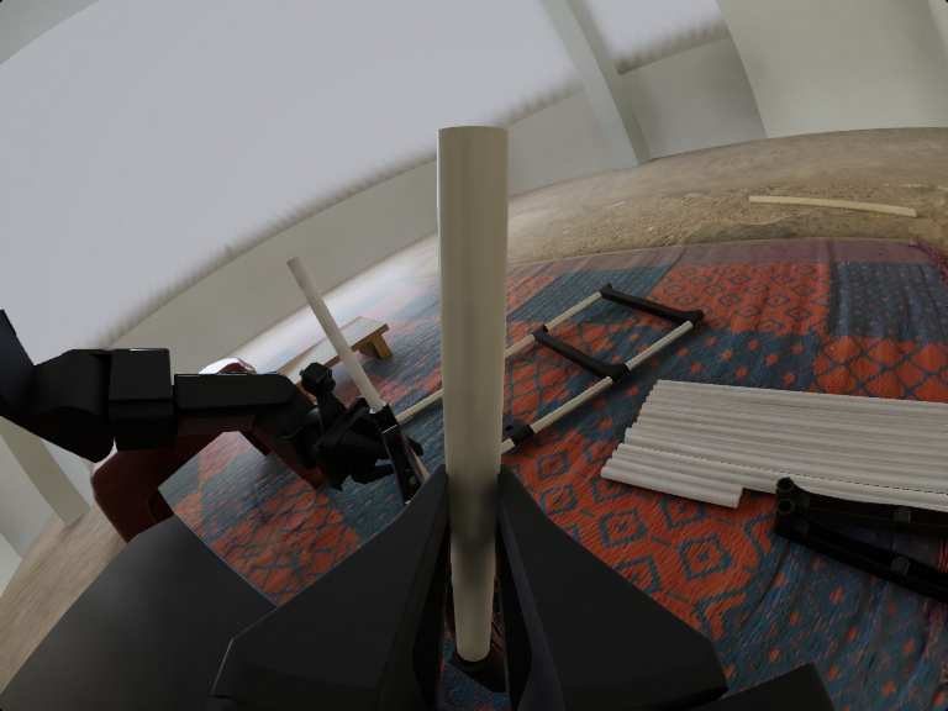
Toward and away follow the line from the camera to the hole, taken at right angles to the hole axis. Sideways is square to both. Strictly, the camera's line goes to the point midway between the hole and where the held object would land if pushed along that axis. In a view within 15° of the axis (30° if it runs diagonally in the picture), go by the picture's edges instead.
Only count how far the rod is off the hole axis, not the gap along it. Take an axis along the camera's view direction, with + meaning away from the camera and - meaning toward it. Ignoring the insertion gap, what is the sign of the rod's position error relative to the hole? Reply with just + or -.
-

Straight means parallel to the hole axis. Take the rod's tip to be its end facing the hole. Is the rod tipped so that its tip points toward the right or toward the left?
Its tip points toward the left.

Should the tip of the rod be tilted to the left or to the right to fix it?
The tip should be tilted to the right.

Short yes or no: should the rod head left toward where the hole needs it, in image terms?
Yes
